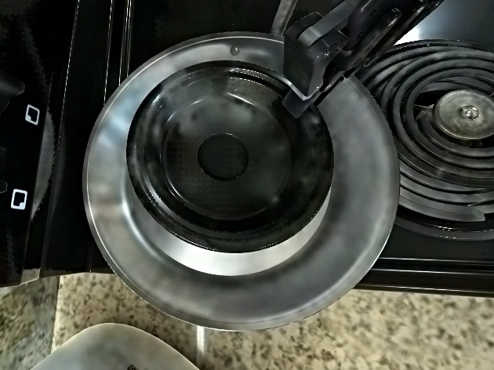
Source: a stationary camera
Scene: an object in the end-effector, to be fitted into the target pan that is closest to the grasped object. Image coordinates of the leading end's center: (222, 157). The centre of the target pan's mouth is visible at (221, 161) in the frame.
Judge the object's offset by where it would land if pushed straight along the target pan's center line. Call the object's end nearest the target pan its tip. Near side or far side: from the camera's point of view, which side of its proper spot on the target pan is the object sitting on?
Far side
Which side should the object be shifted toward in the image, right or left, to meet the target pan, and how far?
Left, 1.9 mm
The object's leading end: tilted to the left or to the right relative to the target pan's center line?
left
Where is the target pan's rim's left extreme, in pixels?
(89, 192)
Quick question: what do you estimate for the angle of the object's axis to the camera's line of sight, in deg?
16
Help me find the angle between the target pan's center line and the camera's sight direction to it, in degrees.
17
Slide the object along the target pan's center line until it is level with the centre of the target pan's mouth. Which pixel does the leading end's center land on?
(222, 158)
